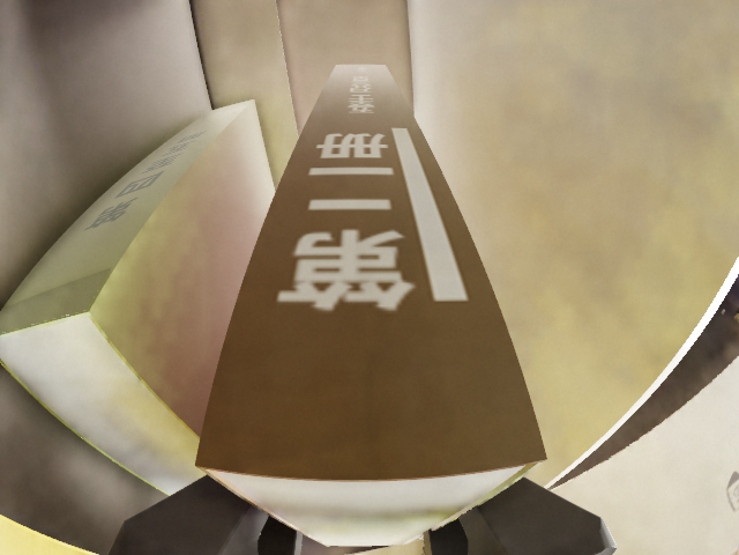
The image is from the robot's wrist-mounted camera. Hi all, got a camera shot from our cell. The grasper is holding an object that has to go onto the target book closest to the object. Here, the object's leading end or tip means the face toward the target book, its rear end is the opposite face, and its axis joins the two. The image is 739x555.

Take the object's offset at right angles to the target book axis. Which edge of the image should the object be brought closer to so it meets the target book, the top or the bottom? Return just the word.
top
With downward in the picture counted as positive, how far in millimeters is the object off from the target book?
+2.2 mm
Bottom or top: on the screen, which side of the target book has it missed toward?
bottom
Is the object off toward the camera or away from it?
toward
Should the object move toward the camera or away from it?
away
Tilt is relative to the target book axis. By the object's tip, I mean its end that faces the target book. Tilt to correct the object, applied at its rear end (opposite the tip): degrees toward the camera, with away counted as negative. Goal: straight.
-5°
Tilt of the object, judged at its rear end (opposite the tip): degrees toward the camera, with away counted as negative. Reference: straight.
5°
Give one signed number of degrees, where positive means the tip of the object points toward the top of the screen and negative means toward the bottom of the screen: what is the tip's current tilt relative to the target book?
11
